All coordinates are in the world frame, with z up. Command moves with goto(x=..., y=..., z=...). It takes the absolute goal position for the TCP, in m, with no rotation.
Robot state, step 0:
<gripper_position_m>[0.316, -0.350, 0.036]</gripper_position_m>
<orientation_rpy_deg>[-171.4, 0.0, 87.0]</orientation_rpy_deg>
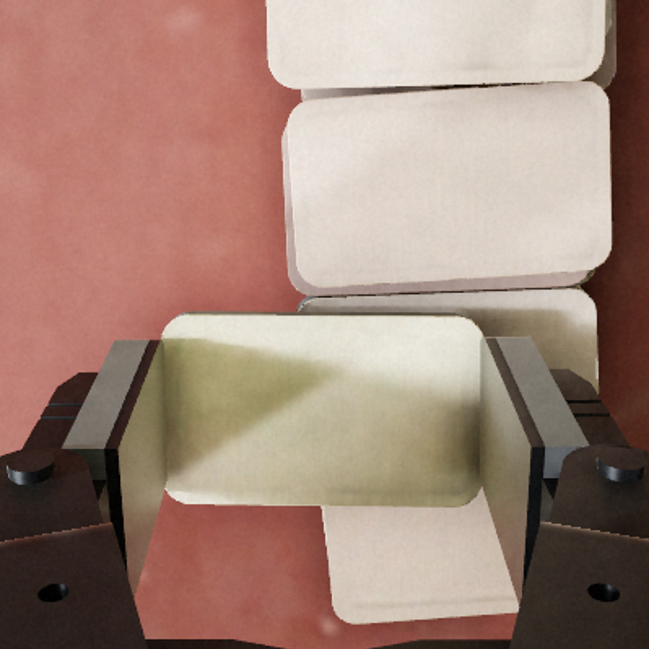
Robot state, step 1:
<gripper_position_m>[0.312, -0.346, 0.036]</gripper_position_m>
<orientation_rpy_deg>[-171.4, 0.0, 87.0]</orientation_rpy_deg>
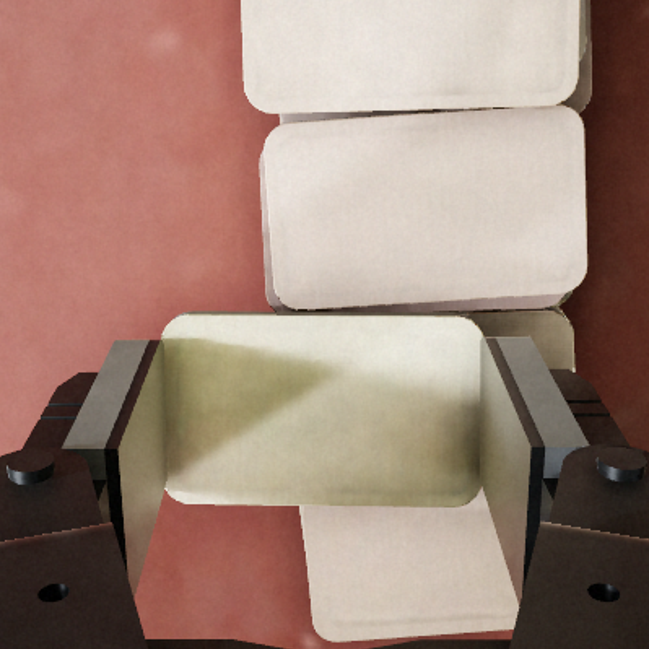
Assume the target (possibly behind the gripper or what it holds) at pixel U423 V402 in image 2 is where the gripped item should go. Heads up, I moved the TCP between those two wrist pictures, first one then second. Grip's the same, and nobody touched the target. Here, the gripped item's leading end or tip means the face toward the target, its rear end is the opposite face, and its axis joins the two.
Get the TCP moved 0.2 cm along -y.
goto(x=0.312, y=-0.348, z=0.036)
